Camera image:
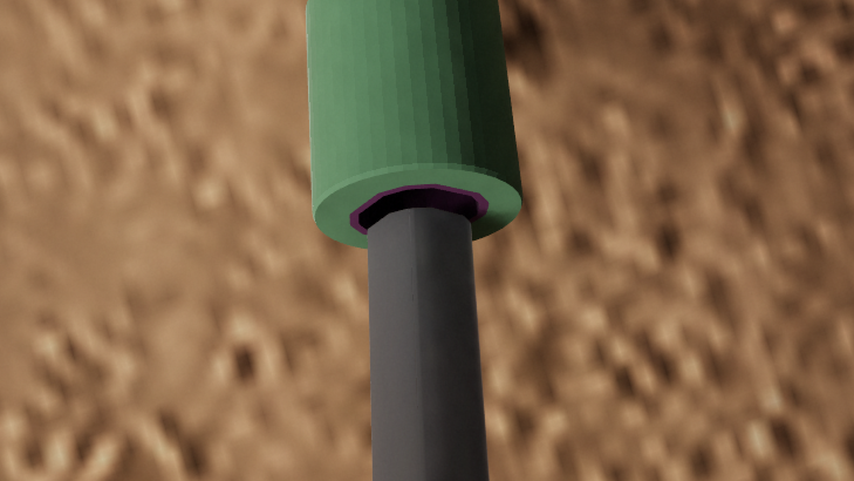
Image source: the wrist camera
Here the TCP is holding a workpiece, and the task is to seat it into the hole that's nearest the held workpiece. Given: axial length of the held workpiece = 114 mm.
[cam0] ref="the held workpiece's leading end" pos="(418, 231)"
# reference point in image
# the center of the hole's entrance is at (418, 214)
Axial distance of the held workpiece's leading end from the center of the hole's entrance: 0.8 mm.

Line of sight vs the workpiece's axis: 65°
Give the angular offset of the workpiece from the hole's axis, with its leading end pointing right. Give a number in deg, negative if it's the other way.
2
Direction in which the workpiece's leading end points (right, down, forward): [-0.06, -0.91, 0.42]
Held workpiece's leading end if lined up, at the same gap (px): (419, 220)
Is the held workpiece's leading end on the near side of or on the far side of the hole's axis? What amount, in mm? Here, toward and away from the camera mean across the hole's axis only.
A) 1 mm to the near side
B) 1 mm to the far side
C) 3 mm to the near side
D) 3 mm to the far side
D
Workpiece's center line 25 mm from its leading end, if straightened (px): (435, 442)
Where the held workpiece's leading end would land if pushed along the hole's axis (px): (418, 224)
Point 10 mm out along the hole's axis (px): (425, 296)
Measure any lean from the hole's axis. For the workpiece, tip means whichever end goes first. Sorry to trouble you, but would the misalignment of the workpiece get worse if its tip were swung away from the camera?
Yes
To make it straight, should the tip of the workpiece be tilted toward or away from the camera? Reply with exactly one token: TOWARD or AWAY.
TOWARD
